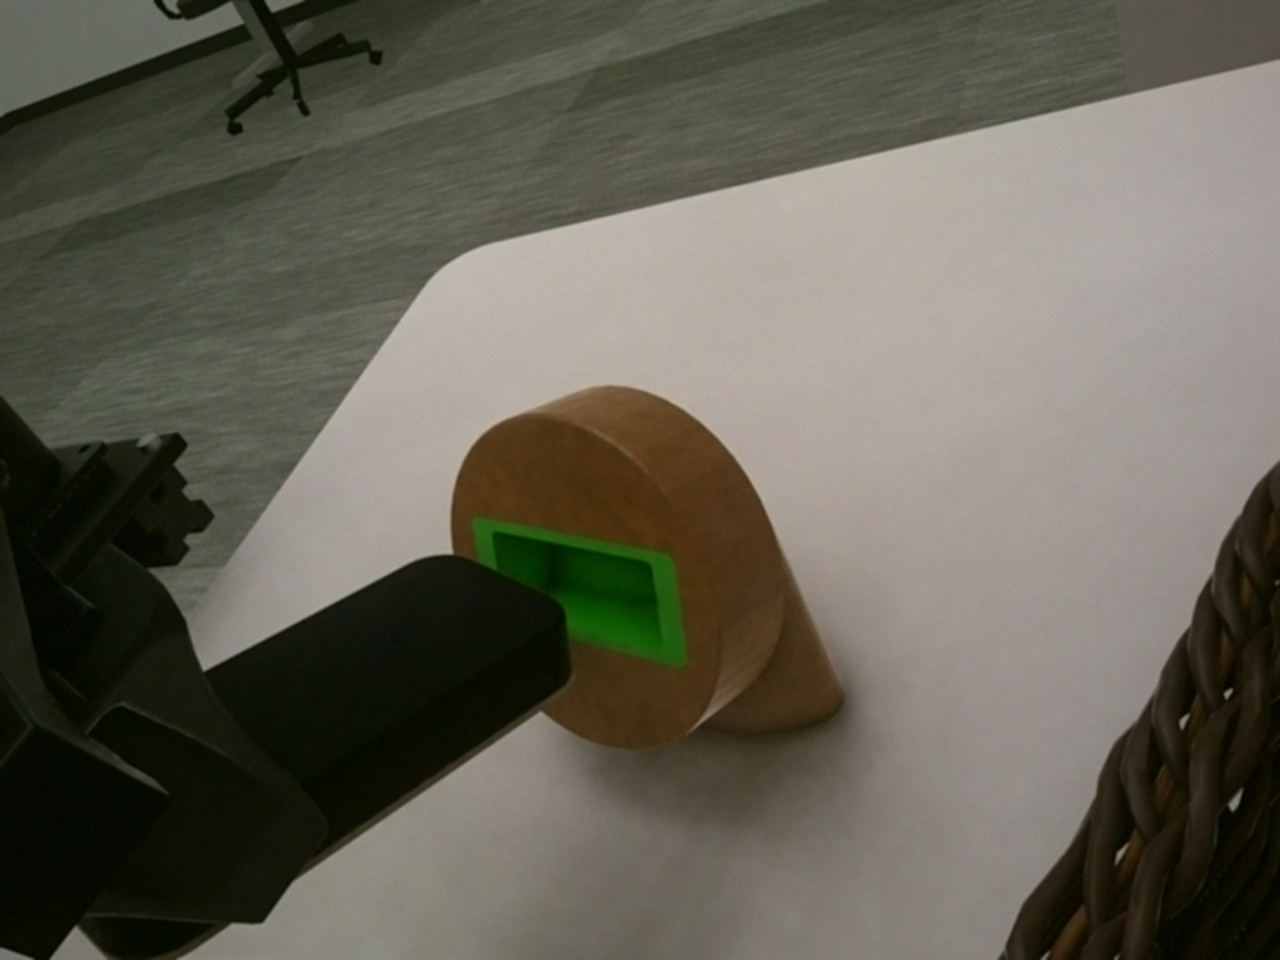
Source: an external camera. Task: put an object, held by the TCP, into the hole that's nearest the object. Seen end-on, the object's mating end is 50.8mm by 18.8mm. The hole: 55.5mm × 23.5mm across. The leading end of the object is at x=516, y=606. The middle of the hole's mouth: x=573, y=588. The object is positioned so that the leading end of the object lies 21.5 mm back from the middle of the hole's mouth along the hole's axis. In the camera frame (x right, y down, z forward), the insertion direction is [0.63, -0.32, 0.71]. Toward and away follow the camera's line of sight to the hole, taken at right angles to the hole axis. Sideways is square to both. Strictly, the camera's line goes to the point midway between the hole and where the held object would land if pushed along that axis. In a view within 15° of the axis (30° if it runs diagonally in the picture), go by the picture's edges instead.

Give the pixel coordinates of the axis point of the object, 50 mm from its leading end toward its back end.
x=340, y=712
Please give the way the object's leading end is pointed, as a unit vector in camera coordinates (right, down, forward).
[0.68, -0.38, 0.63]
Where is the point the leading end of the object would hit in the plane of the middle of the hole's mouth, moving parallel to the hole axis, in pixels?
x=577, y=572
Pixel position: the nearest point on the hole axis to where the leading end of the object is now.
x=512, y=622
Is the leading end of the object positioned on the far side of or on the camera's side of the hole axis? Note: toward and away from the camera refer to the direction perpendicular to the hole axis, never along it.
Camera's side
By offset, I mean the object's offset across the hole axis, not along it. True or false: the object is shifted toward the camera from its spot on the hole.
True
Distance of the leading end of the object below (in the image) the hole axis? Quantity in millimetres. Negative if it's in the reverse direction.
-3
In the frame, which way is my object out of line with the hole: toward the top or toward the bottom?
top
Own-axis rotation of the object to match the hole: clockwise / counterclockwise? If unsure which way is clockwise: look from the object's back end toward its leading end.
Counterclockwise
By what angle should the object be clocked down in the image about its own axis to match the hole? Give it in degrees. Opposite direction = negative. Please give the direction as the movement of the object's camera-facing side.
-8
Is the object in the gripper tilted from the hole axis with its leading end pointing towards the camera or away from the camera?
Towards
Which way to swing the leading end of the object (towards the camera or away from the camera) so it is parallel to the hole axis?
Away
